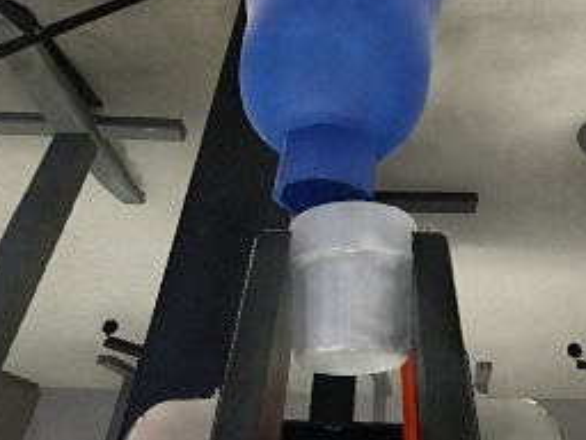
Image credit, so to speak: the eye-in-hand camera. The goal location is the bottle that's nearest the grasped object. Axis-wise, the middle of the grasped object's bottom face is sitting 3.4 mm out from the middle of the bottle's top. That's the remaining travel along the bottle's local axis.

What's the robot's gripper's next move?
Tilt the grasped object's back end 3° to the left, pivoting on its leading end. Move the grasped object 6.4 mm to the left and 4.3 mm toward the viewer. Then guide it straight on.
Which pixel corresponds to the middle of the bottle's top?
[322, 199]
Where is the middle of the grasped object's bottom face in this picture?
[353, 228]
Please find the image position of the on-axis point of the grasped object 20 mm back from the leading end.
[351, 340]
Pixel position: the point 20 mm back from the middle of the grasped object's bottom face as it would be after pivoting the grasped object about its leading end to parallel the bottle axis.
[345, 340]
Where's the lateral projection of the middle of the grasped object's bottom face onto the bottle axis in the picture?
[320, 216]
